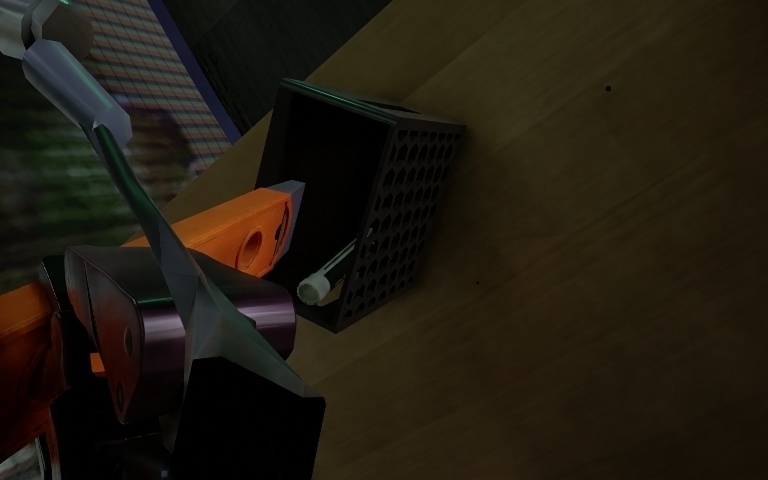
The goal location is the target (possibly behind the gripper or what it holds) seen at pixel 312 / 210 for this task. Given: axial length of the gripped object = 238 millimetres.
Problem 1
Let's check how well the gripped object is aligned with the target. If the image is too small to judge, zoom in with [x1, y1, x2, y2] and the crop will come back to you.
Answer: [110, 30, 530, 450]
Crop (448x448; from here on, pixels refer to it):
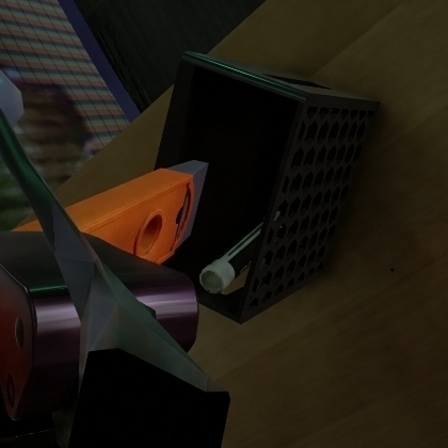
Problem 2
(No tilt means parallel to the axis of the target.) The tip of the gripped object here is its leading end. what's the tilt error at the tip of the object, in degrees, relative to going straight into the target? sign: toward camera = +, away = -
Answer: -8°
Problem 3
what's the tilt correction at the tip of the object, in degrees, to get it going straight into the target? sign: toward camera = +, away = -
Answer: +8°
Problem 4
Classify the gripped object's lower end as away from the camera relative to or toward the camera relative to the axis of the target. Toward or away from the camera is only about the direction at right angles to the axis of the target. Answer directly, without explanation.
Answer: away
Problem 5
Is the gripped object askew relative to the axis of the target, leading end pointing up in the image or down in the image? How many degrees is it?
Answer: up, 9°
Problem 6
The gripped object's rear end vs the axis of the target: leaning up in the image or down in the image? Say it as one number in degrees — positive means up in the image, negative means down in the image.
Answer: -9
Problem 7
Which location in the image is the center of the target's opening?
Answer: (215, 192)
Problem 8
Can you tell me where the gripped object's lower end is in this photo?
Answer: (192, 197)
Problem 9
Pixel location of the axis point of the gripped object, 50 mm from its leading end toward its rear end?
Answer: (149, 223)
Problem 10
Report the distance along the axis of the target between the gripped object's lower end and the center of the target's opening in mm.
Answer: 20.1 mm
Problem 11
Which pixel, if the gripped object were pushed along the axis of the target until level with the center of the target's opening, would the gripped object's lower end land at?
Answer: (211, 194)
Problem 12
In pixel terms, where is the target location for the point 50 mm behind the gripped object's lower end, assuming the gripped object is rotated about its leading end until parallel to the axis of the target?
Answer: (132, 209)
